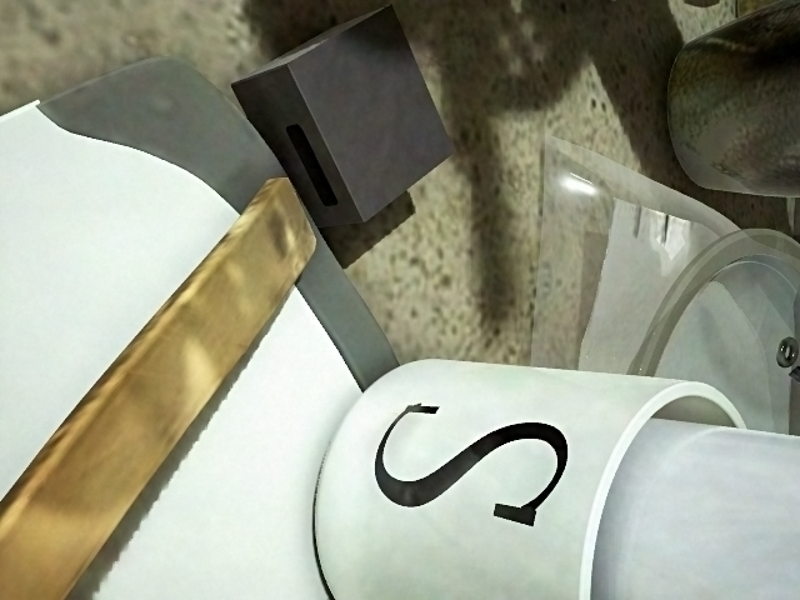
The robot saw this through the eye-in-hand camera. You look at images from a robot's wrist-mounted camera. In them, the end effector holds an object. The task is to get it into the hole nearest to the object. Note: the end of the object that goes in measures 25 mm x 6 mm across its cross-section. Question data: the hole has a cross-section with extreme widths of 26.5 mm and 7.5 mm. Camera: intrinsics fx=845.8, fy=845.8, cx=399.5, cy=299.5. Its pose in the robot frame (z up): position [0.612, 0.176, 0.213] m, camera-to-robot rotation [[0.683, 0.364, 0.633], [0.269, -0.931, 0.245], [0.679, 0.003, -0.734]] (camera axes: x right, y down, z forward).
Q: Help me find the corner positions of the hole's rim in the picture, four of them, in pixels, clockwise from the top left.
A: (284, 127), (299, 123), (339, 204), (324, 206)
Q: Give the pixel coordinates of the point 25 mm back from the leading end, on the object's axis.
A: (263, 252)
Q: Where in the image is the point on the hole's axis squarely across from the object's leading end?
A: (285, 184)
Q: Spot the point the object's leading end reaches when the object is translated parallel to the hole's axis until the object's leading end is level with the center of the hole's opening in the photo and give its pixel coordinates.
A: (322, 191)
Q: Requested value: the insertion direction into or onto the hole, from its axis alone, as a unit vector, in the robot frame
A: [0.58, 0.82, 0.00]
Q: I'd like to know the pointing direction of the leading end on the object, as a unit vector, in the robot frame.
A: [0.48, 0.76, -0.43]
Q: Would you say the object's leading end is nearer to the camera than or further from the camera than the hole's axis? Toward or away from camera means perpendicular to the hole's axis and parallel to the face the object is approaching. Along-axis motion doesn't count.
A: Further
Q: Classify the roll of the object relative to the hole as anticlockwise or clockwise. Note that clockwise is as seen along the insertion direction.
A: Clockwise
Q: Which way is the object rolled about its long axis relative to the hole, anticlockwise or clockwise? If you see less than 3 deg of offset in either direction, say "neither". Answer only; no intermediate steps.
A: Clockwise
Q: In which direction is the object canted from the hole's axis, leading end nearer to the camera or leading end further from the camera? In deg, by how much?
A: 24 deg further
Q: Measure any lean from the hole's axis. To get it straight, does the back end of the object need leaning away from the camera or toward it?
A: Away from the camera
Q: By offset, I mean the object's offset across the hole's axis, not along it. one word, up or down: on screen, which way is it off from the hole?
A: down
